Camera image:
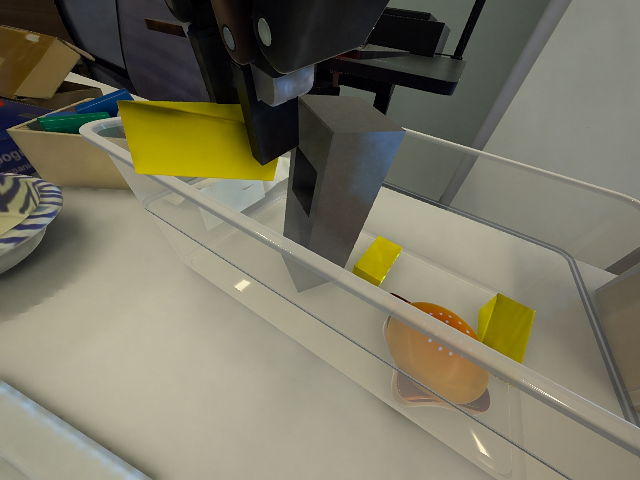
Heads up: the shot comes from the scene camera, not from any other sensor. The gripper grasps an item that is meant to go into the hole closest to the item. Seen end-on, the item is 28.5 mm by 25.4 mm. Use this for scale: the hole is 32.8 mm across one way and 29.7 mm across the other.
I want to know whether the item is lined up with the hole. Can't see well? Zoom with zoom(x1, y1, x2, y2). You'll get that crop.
zoom(80, 0, 390, 310)
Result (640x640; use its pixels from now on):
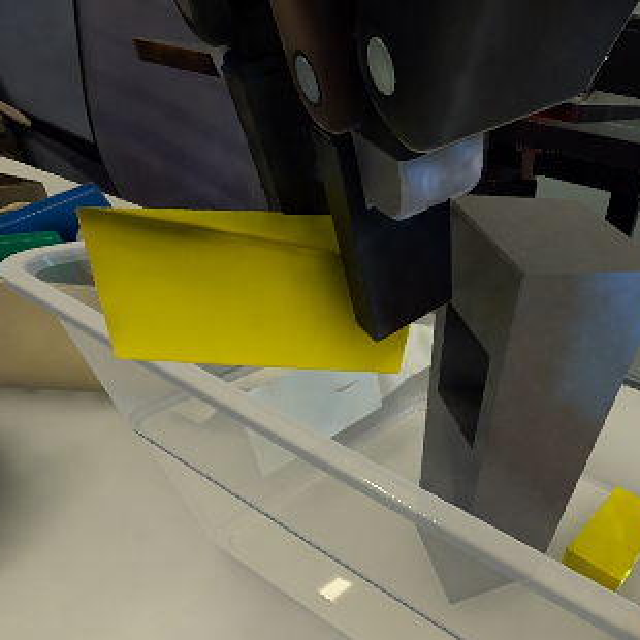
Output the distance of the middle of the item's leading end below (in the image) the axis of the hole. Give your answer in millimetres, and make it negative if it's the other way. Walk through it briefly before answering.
Leading end at [398, 296], hole at [460, 376]
Gap along the axis ≈ 18.3 mm
Pushed straight in, it lands at [464, 293]
Its miss has a component of 81.8 px toward the top of the picture
Scale that way ≈ 3.75 px/mm
Offset = 81.8 / 3.75 = 21.8 mm
Answer: -21.8
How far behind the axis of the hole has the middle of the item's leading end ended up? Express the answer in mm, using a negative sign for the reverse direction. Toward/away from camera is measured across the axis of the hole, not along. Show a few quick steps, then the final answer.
Leading end at [398, 296], hole at [460, 376]
Gap along the axis ≈ 18.3 mm
Pushed straight in, it lands at [464, 293]
Its miss has a component of 12.6 px toward the viewer
Scale that way ≈ 1.41 px/mm
Offset = 12.6 / 1.41 = 8.9 mm
Answer: -8.9
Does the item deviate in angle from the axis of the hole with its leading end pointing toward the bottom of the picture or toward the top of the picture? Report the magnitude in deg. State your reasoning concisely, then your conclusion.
Leading end at [398, 296]
50 mm back along its center line: [154, 264]
If it were straight, that would be at [164, 307]
The difference has a component of 43.4 px toward the top of the picture
At about 5.54 px/mm, that's 43.4 / 5.54 = 7.8 mm
Its back end leans asin(7.8 / 50) = 9° that way, so its leading end points toward the bottom of the picture
Answer: Down, 9°
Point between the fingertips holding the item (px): [372, 278]
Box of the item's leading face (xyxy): [378, 214, 425, 375]
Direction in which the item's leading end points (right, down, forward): [0.88, -0.07, 0.48]
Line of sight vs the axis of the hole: 67°
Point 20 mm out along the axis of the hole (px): [394, 384]
